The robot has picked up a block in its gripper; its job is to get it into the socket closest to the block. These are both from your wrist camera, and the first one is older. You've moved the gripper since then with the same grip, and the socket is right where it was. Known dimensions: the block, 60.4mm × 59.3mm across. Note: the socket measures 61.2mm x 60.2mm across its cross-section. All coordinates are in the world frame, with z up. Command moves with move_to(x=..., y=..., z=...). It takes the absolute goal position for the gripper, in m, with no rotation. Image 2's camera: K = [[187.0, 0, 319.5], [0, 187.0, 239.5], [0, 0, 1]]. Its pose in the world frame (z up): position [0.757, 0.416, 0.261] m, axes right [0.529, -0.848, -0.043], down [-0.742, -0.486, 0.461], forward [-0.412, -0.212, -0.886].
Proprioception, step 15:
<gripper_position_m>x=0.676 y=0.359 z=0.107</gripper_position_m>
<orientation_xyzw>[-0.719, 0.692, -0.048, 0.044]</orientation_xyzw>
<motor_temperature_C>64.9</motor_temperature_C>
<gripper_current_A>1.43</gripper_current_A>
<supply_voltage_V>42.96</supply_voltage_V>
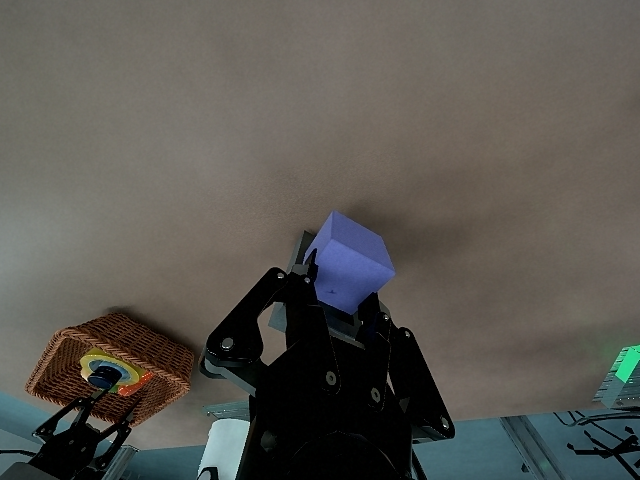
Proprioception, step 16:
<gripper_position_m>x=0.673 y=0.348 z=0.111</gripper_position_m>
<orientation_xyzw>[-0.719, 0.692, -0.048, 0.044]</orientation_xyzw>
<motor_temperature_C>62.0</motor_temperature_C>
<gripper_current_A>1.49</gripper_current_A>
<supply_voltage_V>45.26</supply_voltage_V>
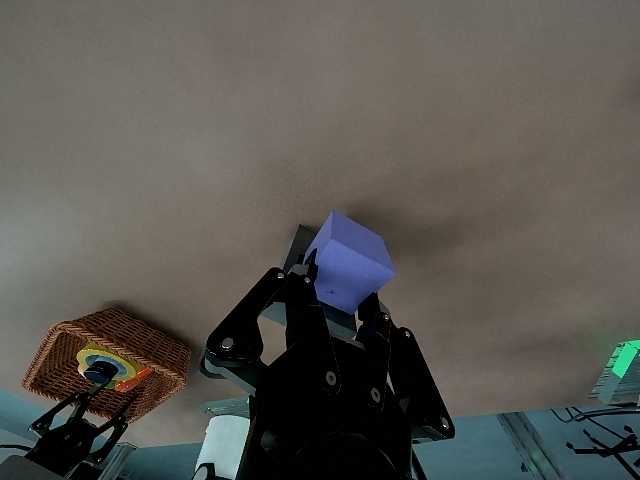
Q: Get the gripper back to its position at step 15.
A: move_to(x=0.676, y=0.359, z=0.107)

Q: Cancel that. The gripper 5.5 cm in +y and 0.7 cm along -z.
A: move_to(x=0.673, y=0.403, z=0.104)
